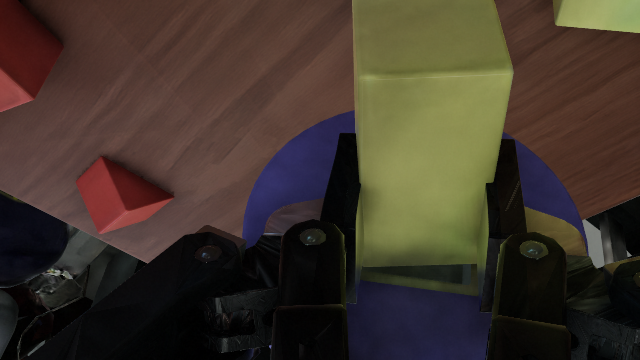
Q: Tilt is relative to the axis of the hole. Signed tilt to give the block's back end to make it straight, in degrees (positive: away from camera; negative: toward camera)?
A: -2.3°
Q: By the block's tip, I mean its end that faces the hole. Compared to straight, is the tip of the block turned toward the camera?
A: Yes
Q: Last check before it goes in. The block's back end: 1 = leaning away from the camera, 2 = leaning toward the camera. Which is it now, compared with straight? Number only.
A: 1
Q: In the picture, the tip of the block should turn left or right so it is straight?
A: left
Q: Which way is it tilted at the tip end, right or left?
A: right
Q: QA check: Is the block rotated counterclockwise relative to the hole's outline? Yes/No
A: Yes
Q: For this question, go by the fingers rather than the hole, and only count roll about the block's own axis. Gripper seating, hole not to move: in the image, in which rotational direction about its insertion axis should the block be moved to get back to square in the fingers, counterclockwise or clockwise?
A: Clockwise
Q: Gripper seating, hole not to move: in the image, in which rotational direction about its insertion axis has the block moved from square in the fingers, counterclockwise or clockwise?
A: Counterclockwise
